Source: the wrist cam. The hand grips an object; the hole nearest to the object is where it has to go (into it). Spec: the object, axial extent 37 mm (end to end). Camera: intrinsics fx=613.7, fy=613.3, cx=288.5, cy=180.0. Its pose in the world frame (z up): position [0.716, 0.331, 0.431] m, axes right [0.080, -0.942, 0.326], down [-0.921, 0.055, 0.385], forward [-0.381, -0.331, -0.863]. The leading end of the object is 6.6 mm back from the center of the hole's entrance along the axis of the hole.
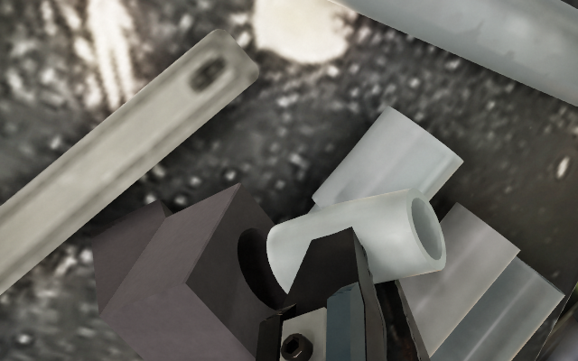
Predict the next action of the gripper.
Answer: Swing the object's tail end 5° up in the image, pivoting on its leading end. Shift the object 0.6 mm up in the image and 1.8 mm toward the camera. Then guide it straight in.
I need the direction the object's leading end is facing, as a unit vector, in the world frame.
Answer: [-0.53, 0.58, -0.63]
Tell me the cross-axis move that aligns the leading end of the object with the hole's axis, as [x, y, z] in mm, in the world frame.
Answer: [0.8, 1.5, 0.7]
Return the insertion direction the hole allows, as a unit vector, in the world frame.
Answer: [-0.59, 0.58, -0.57]
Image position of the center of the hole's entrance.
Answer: [267, 269]
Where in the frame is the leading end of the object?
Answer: [292, 263]
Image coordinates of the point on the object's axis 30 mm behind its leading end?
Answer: [399, 235]
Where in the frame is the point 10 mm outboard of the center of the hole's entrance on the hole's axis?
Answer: [298, 258]
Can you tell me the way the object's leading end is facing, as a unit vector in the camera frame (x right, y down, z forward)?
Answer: [-0.79, 0.28, 0.55]
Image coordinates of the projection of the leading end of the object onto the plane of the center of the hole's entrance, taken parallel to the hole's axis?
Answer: [272, 270]
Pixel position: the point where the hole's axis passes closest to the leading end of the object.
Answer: [288, 262]
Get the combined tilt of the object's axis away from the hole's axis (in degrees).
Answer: 5°
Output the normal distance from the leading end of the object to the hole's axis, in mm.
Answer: 1.9 mm
